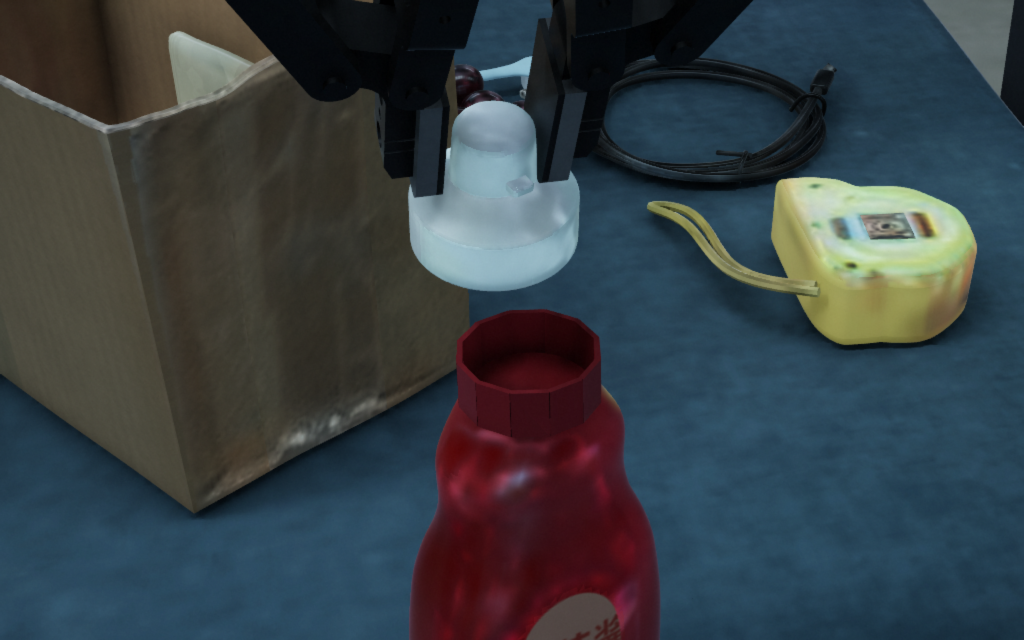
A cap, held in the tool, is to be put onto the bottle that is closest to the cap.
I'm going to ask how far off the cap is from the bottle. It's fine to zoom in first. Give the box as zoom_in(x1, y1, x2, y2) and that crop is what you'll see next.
zoom_in(350, 20, 760, 430)
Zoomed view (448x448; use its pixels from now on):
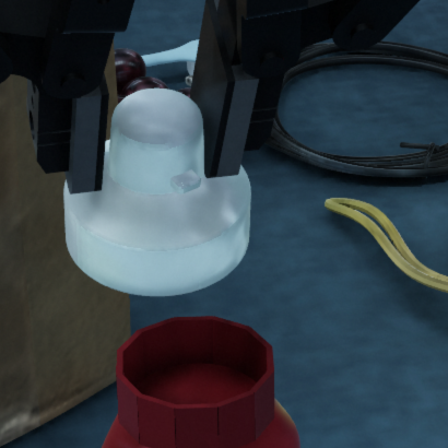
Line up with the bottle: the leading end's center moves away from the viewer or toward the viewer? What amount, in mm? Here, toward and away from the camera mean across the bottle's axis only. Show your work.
Leading end at (157, 236), bottle at (194, 360)
Gap along the axis ≈ 18.2 mm
Pushed straight on, it lands at (159, 301)
Its miss has a component of 59.5 px away from the viewer
Scale that way ≈ 2.52 px/mm
Offset = 59.5 / 2.52 = 23.6 mm
Answer: Toward, 23.6 mm
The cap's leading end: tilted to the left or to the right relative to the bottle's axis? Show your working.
Leading end at (157, 236)
30 mm back along its center line: (157, 131)
If it were straight, that would be at (153, 121)
The difference has a component of 3.6 px to the right
At about 4.56 px/mm, that's 3.6 / 4.56 = 0.8 mm
Its tail end leans asin(0.8 / 30) = 2° that way, so its leading end points to the left
Answer: Left
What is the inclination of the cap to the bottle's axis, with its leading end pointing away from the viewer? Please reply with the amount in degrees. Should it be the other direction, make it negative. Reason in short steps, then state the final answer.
If it were straight, the cap would be seen about 57° from end-on
It's seen about 49° from end-on
Its tail end leans 57 - 49 = 8° toward the viewer, so its leading end points away from the viewer
Answer: 8
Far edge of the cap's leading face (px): (156, 178)
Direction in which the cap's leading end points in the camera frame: [0.00, 0.73, 0.69]
